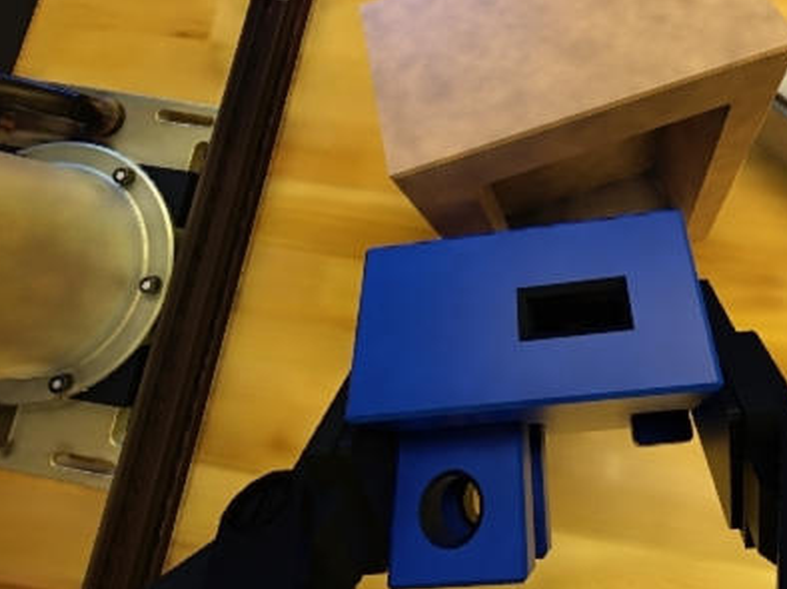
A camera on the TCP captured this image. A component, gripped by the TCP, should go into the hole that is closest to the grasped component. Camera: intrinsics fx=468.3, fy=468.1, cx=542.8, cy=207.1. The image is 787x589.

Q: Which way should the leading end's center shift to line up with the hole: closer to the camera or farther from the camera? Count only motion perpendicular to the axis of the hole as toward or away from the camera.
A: farther
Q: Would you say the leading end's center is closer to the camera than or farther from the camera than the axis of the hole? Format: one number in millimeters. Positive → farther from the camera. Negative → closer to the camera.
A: -18.5
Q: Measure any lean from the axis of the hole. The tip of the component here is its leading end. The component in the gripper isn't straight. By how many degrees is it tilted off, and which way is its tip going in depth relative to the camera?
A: 3.1°, tip away from the camera
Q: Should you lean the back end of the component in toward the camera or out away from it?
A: away
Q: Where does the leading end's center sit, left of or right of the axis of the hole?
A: left
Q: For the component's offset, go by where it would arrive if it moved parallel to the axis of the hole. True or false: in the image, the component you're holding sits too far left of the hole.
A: True
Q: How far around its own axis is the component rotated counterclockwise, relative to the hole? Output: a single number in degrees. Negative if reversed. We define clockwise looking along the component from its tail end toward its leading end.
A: 0.6
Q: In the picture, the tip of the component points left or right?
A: right
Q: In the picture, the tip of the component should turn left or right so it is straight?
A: left
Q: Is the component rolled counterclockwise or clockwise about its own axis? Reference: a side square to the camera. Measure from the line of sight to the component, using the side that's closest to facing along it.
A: counterclockwise
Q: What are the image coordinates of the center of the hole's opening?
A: (604, 217)
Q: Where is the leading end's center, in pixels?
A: (546, 291)
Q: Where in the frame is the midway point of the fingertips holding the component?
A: (550, 335)
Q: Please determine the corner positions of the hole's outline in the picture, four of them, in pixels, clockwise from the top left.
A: (471, 189), (732, 102), (684, 235), (526, 288)
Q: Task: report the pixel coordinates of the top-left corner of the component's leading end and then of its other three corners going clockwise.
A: (363, 246), (681, 205), (655, 318), (472, 338)
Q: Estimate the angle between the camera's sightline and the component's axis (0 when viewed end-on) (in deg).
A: 71.1 degrees
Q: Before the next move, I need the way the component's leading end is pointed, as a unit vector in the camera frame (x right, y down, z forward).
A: [-0.07, -0.87, 0.49]
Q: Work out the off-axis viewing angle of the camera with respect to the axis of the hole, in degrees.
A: 66.5 degrees
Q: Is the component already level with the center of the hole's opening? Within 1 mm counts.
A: no
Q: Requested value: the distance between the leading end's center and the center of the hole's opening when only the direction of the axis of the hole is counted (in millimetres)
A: 22.2 mm
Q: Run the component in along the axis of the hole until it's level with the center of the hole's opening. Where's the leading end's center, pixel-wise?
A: (523, 220)
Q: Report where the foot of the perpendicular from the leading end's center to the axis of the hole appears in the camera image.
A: (630, 281)
